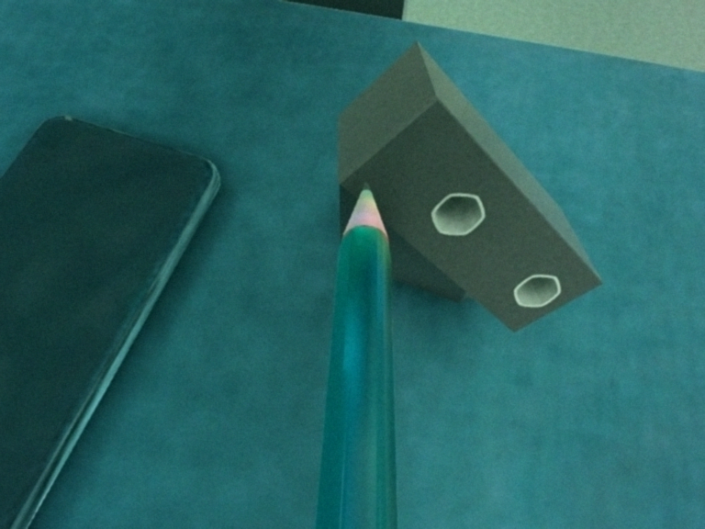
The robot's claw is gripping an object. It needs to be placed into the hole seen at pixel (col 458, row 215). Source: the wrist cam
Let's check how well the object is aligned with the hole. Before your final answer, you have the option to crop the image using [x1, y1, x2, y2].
[120, 0, 560, 440]
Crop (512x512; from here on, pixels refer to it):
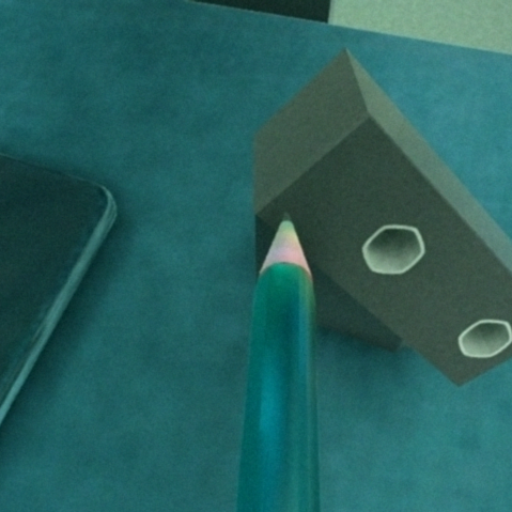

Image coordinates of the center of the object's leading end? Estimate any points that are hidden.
[286, 214]

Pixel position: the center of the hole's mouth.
[393, 250]

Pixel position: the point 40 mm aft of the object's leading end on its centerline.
[279, 453]

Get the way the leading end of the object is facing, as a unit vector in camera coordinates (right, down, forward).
[0.04, -0.68, 0.74]

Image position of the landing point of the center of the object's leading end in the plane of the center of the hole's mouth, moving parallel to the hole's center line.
[284, 186]

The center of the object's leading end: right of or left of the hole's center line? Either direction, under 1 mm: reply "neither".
left

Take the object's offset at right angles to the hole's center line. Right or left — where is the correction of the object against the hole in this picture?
Right

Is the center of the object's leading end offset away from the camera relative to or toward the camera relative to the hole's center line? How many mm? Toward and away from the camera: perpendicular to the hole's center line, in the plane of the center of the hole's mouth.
toward, 16.2 mm
